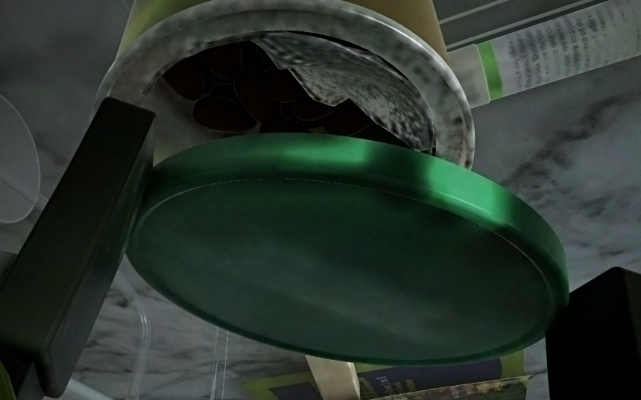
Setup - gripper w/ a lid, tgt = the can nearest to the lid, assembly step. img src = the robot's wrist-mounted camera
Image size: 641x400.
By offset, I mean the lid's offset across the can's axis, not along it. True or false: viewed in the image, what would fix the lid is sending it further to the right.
False
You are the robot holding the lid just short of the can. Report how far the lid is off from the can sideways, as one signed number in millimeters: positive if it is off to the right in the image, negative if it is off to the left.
+11.2 mm
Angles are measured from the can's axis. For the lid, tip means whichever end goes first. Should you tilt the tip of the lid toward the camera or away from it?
away
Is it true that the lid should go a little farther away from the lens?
No
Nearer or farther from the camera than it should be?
farther
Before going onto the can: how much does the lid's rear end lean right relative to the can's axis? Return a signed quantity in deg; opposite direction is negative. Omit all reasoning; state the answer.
-12
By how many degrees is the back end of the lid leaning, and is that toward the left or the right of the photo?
12°, toward the left.
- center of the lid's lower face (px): (341, 271)
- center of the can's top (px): (287, 176)
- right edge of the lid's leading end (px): (555, 304)
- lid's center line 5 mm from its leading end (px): (338, 293)
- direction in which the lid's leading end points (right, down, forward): [0.16, -0.87, 0.47]
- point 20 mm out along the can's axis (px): (287, 244)
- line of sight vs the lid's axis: 65°
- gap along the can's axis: 26.1 mm
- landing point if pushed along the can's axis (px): (335, 179)
